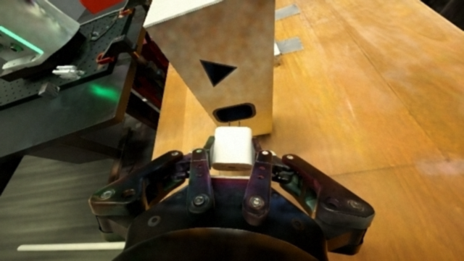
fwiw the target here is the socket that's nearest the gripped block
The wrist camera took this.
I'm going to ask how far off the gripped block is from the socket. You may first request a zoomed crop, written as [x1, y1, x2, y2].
[150, 80, 280, 210]
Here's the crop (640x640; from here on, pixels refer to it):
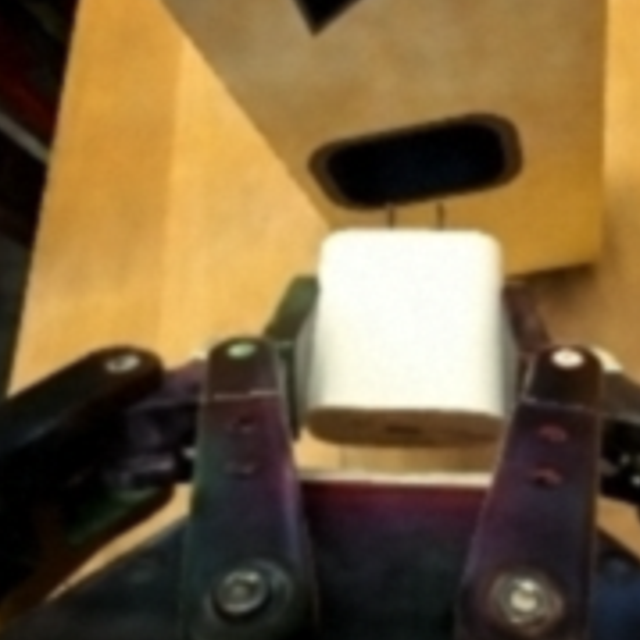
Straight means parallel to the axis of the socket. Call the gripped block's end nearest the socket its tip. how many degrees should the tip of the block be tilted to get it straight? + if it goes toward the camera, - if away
+6°
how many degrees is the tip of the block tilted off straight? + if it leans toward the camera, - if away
-6°
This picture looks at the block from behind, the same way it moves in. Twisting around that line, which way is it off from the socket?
Clockwise.
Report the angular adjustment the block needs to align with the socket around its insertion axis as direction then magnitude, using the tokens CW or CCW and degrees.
CCW 10
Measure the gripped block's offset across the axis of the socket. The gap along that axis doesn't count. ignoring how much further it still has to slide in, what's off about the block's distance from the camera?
it's too close
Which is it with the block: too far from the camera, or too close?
Too close to the camera, 6.4 mm.
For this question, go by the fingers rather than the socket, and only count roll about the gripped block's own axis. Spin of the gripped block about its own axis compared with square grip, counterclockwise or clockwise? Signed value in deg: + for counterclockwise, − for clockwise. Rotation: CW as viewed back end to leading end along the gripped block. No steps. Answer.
3
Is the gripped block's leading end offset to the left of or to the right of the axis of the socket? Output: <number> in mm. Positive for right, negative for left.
-1.4
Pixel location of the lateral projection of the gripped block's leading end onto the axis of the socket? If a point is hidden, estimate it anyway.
[422, 218]
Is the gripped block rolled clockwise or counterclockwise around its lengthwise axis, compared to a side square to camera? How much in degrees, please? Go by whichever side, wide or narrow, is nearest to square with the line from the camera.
counterclockwise, 5°
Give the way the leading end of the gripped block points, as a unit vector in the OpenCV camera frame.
[0.05, -0.85, 0.53]
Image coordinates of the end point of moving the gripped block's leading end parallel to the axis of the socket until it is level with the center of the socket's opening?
[411, 154]
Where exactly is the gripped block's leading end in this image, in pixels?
[415, 206]
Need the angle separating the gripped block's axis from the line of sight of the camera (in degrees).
54°
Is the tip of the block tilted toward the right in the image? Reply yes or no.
yes
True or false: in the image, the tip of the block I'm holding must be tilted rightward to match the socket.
False
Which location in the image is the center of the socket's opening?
[417, 167]
